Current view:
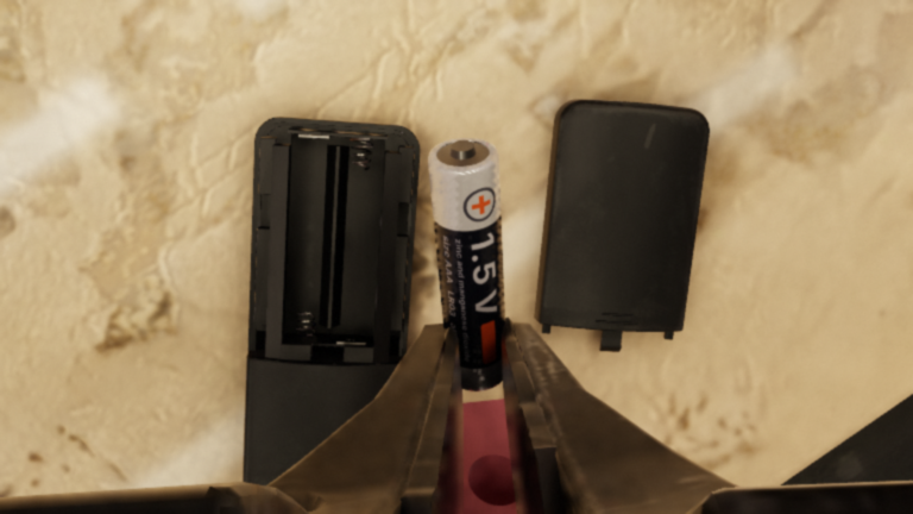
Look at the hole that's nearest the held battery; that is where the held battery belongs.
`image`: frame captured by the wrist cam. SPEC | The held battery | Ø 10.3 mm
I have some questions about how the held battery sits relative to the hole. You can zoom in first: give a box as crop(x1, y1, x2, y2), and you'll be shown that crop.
crop(250, 64, 700, 514)
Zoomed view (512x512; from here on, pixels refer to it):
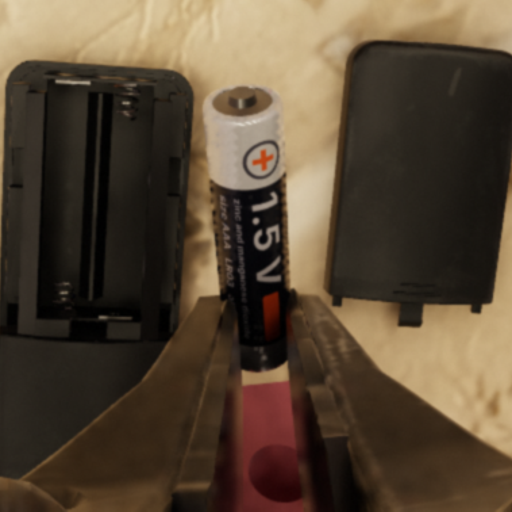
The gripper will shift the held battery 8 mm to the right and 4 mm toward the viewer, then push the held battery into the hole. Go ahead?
Not yet. Tilt the held battery's tail end 13° to the right and 4° toward the viewer, pivoting on its leading end. Then make that move, and slide it straight in.
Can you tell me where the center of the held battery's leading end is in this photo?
(259, 349)
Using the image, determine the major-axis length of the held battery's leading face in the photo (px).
67 px
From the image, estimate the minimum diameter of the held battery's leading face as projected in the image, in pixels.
47 px
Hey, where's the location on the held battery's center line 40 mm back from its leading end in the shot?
(243, 121)
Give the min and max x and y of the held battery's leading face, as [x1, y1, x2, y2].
[225, 327, 292, 374]
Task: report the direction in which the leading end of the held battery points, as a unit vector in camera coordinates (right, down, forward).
[0.06, 0.81, 0.58]
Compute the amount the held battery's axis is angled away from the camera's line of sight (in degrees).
47°
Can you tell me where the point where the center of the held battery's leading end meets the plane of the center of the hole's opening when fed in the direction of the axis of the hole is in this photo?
(237, 441)
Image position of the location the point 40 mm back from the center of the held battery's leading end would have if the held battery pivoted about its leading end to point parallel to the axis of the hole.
(308, 145)
